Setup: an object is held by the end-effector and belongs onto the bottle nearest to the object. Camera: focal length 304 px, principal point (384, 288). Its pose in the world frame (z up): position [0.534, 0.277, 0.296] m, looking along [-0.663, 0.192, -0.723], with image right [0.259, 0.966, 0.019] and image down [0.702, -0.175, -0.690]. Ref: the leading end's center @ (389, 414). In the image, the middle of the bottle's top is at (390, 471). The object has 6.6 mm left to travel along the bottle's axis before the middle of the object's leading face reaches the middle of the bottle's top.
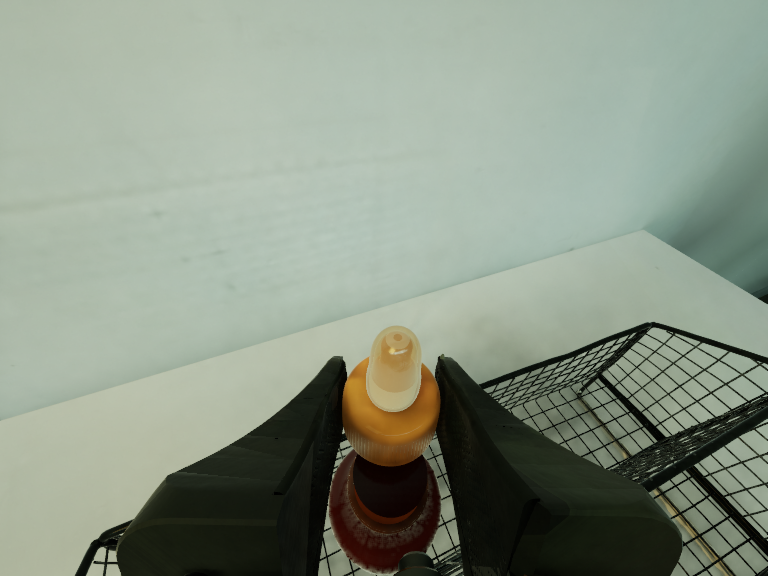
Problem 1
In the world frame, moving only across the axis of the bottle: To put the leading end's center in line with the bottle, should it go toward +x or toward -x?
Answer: +x
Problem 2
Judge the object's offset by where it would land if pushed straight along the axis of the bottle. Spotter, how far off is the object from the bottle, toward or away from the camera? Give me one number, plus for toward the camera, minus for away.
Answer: -16 mm
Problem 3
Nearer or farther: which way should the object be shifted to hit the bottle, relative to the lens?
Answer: Nearer
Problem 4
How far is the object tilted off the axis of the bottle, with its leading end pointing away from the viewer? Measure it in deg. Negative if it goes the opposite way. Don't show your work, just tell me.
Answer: -1.1
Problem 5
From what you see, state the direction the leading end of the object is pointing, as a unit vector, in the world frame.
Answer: [0.02, 0.00, -1.00]
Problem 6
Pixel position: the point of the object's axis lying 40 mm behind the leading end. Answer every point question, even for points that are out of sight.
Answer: (394, 351)
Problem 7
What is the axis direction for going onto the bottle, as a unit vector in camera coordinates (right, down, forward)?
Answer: [-0.02, 0.69, 0.72]
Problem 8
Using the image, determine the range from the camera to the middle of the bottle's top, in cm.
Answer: 11.7 cm
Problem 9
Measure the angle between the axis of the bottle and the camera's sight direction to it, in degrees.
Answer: 12.7°
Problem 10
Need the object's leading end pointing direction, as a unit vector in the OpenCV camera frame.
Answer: [-0.02, 0.70, 0.71]
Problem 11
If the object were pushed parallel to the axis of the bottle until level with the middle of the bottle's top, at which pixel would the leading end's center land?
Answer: (388, 421)
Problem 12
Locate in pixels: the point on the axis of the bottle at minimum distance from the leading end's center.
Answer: (390, 466)
